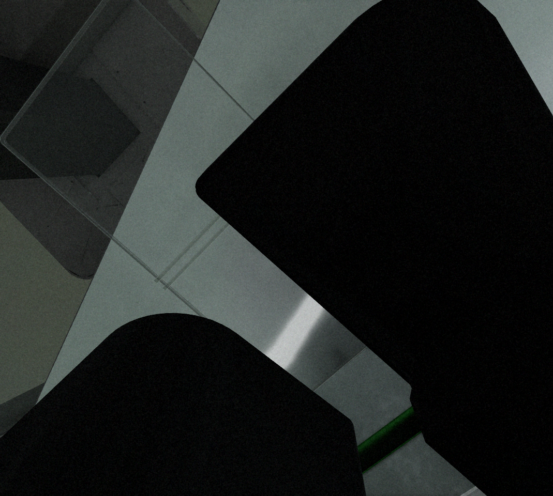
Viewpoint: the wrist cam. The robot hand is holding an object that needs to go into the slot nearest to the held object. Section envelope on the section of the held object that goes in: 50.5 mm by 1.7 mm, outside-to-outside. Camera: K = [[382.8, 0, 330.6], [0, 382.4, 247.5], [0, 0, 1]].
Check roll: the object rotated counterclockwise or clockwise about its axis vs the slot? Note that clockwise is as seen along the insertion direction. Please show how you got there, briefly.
Across its leading end, its midline runs from (300, 401) to (425, 297)
Matched to the slot, that would run from (300, 400) to (425, 298)
So it's rolled about 2° counterclockwise
Answer: Counterclockwise

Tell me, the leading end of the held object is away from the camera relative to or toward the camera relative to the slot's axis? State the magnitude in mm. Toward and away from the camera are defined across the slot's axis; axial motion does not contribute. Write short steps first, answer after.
Leading end at (360, 352), slot at (349, 467)
Gap along the axis ≈ 22.5 mm
Pushed straight in, it lands at (404, 382)
Its miss has a component of 16.7 px toward the camera
Scale that way ≈ 2.46 px/mm
Offset = 16.7 / 2.46 = 6.8 mm
Answer: 6.8 mm toward

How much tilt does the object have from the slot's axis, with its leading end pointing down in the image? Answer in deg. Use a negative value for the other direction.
+11

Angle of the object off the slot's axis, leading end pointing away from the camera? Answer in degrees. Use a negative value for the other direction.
-15

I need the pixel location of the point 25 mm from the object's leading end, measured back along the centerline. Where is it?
(299, 294)

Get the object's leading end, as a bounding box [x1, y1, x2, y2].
[300, 296, 425, 403]

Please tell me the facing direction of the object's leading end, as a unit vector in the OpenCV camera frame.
[0.70, 0.69, 0.18]

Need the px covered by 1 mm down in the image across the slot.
3.6

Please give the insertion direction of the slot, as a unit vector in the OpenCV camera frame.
[0.67, 0.57, 0.48]

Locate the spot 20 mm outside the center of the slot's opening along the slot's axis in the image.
(303, 446)

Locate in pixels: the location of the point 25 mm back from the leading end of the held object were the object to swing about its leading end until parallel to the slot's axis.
(299, 310)
